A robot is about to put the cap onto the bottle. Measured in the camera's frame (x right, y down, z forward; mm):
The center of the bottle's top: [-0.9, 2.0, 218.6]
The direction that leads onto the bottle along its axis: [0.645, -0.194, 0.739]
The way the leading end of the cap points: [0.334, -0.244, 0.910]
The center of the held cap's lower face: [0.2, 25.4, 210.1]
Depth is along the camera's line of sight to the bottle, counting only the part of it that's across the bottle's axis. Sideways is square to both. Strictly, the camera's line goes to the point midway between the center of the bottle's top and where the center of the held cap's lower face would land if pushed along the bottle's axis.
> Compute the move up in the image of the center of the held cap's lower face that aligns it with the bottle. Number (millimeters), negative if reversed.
22.8
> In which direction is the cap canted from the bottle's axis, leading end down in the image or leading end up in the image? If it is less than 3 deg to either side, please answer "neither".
up
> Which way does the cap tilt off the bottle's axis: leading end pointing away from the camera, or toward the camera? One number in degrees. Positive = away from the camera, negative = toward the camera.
18
